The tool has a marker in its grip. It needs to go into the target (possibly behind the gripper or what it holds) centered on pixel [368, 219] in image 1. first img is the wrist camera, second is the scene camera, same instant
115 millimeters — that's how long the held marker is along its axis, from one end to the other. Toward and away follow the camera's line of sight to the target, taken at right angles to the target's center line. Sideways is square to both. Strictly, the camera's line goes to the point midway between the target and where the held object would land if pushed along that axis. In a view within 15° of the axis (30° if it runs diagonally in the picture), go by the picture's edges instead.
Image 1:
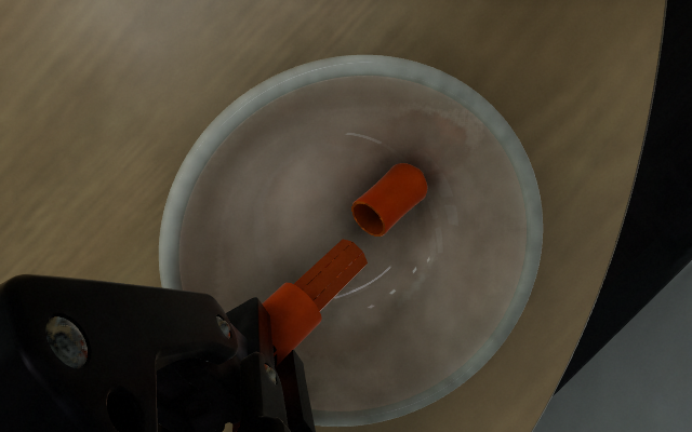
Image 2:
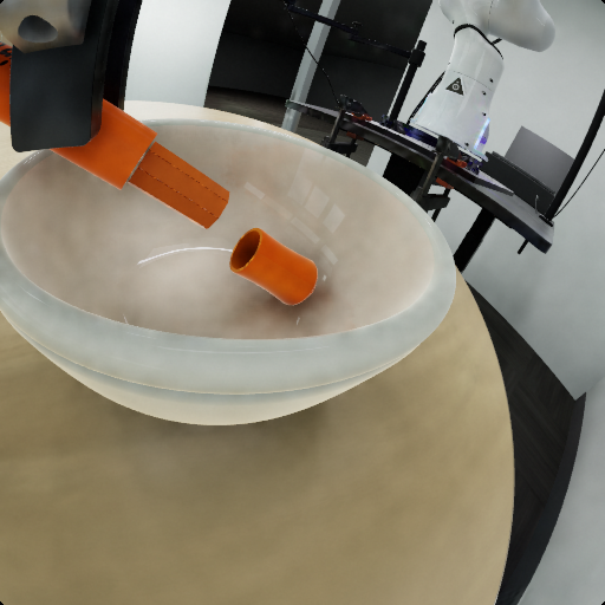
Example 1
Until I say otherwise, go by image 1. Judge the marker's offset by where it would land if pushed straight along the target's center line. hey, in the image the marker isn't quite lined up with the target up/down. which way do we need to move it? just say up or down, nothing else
up
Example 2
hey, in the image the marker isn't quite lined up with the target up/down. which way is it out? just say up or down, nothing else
down
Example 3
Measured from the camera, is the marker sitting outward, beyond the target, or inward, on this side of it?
Inward
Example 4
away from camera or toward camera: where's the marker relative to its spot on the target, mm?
toward camera, 5 mm
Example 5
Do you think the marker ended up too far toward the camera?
Yes
